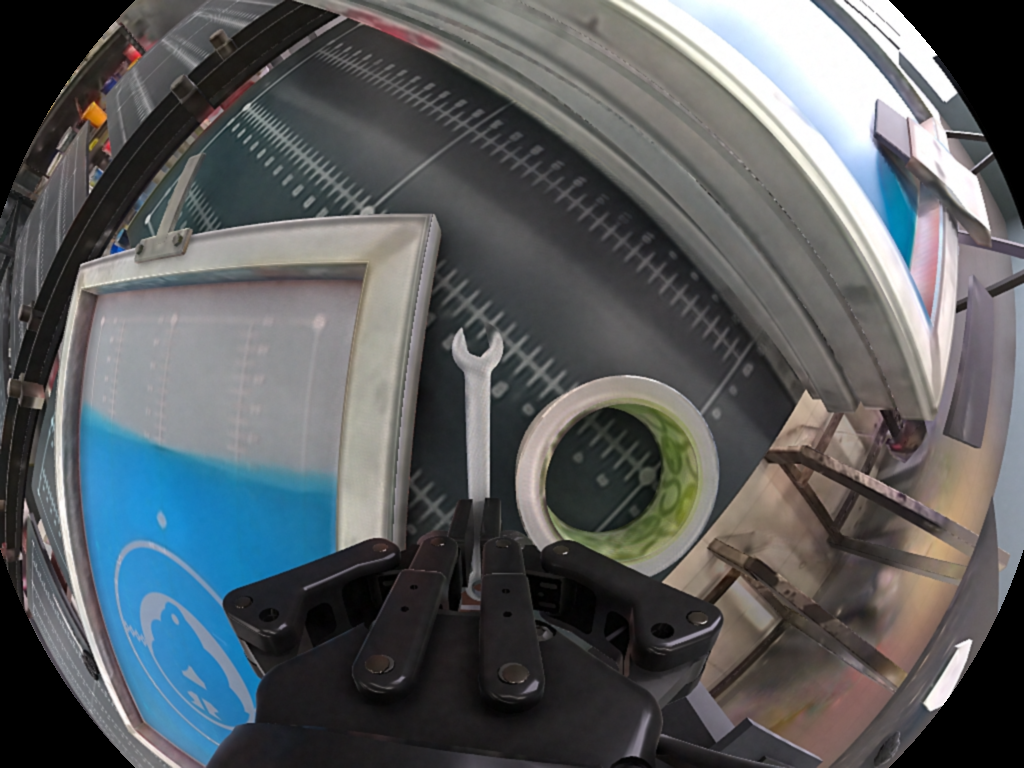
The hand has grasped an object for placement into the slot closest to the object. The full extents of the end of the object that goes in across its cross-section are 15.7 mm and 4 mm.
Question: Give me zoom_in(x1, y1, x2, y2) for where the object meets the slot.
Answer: zoom_in(360, 470, 570, 680)
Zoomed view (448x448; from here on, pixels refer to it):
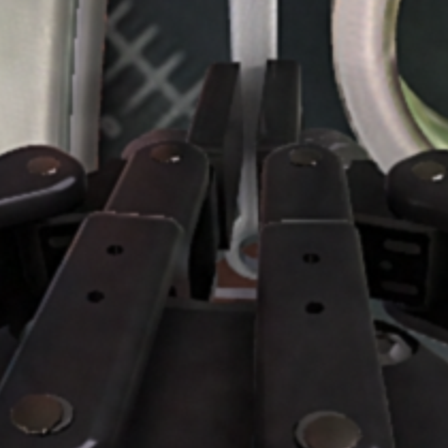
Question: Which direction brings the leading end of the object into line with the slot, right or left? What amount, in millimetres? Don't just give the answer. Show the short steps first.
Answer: Leading end at (260, 274), slot at (243, 293)
Gap along the axis ≈ 10.8 mm
Pushed straight in, it lands at (262, 313)
Its miss has a component of 17.7 px right
Scale that way ≈ 4.19 px/mm
Offset = 17.7 / 4.19 = 4.2 mm
So: left, 4.2 mm
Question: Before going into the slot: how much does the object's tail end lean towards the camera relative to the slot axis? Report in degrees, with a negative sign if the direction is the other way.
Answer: +10
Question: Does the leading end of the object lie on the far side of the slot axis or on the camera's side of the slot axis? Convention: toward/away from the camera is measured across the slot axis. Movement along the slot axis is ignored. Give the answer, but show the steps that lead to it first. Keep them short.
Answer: Leading end at (260, 274), slot at (243, 293)
Gap along the axis ≈ 10.8 mm
Pushed straight in, it lands at (262, 313)
Its miss has a component of 20.4 px towards the camera
Scale that way ≈ 1.93 px/mm
Offset = 20.4 / 1.93 = 10.6 mm
So: camera's side
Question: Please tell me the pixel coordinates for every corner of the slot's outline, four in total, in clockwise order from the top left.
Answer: (211, 287), (277, 289), (276, 298), (208, 296)
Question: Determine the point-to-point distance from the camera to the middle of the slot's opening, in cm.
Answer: 20.6 cm
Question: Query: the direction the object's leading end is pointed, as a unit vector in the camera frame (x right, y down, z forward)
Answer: [0.00, 1.00, 0.07]
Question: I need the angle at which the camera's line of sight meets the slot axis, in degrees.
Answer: 61°
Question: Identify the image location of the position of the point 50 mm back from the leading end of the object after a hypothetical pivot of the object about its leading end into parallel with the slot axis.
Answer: (254, 70)
